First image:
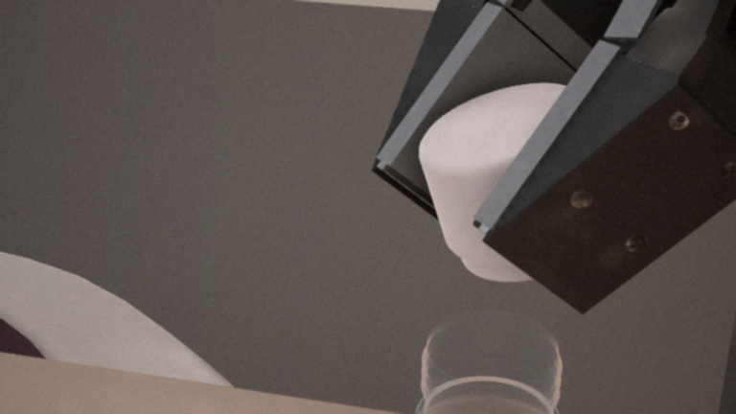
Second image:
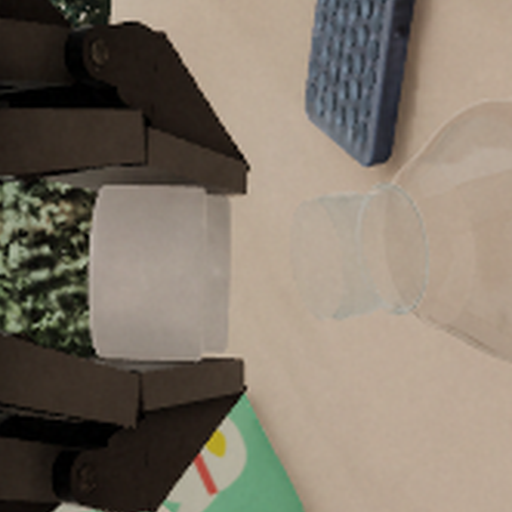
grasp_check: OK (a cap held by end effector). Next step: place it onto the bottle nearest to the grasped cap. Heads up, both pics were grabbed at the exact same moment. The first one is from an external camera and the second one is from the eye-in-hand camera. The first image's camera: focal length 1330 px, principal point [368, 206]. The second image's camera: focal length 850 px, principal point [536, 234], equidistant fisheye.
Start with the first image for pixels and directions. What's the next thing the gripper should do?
Swing the cap's tail end 19° right, pivoting on its leading end. Shift the cap 6.8 mm left and 4.2 mm closer to the camera. Then slide it straight on.
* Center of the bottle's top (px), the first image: [492, 355]
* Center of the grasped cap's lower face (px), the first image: [537, 237]
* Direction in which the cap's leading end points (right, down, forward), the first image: [0.31, 0.84, 0.44]
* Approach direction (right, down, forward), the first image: [-0.01, 0.87, 0.49]
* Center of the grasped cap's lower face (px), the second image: [226, 274]
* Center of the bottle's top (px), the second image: [324, 258]
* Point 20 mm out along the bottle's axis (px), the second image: [234, 272]
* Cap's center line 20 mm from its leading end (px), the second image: [120, 271]
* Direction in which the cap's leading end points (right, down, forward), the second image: [0.92, 0.04, 0.40]
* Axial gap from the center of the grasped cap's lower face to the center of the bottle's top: 24.5 mm
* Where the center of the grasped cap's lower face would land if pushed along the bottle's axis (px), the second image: [341, 257]
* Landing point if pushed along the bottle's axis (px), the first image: [528, 346]

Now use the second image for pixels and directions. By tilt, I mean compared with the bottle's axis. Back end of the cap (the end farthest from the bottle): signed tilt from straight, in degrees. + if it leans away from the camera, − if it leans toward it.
16°

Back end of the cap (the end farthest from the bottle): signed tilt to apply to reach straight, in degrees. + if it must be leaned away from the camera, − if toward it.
-16°
